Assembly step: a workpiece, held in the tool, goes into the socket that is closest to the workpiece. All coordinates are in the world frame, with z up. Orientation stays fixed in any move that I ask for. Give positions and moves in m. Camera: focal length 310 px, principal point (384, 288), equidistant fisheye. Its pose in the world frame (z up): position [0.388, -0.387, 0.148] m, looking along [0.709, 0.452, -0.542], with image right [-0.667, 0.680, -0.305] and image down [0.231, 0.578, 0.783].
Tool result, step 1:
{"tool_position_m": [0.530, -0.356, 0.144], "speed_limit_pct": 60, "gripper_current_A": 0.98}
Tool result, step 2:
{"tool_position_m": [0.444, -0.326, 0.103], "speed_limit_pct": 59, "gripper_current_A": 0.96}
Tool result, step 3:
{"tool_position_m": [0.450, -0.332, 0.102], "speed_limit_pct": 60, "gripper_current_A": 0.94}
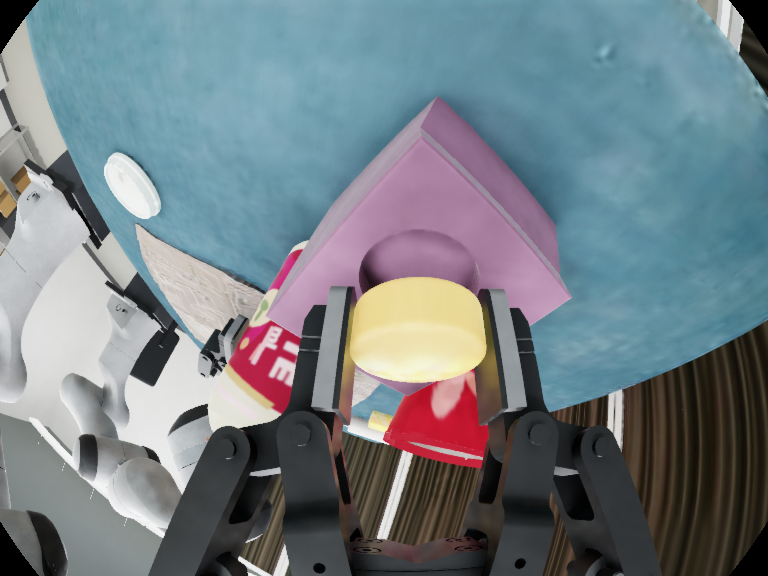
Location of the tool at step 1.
[0.530, -0.356, 0.144]

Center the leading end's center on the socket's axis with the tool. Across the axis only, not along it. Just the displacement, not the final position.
[0.002, 0.003, 0.001]
